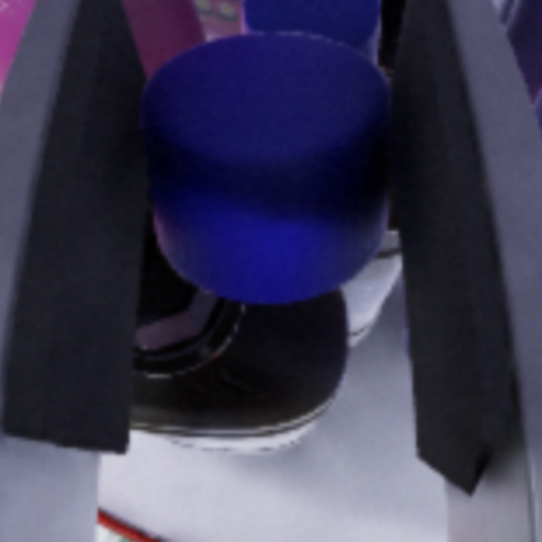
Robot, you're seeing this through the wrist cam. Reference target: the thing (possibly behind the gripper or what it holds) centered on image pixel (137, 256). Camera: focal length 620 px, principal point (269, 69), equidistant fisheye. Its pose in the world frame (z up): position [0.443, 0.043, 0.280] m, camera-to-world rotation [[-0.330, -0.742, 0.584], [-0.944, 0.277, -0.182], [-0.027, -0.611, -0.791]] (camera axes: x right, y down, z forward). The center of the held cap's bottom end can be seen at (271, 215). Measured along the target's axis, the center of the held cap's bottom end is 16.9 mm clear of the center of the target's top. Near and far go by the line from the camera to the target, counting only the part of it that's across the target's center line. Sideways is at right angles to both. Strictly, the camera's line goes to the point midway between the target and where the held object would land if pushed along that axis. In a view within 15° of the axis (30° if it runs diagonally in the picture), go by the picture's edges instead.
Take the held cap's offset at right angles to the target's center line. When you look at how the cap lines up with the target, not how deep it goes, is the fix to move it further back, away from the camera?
Yes

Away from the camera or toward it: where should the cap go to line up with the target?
Away from it

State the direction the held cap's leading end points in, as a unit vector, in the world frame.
[-0.37, 0.11, -0.92]

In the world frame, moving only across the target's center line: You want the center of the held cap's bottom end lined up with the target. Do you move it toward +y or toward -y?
+y

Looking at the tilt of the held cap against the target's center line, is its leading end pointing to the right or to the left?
Left

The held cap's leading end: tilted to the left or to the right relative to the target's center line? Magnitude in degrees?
7° left

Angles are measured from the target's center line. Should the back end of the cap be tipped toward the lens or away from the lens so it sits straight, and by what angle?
Toward the lens, 22°

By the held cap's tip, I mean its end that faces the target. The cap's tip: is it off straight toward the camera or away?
Toward, by 22°.

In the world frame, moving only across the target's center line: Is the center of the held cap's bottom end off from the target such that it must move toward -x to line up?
No

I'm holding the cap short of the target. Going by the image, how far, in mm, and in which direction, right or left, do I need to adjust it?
19 mm, left

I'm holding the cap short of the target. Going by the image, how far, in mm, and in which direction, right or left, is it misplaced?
19 mm, right

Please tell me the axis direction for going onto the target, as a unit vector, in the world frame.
[0.00, 0.00, -1.00]
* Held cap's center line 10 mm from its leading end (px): (268, 151)
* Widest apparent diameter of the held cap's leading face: 231 px
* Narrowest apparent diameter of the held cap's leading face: 157 px
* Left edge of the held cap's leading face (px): (158, 243)
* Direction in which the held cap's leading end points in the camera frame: [0.04, 0.87, 0.49]
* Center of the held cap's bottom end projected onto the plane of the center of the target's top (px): (274, 262)
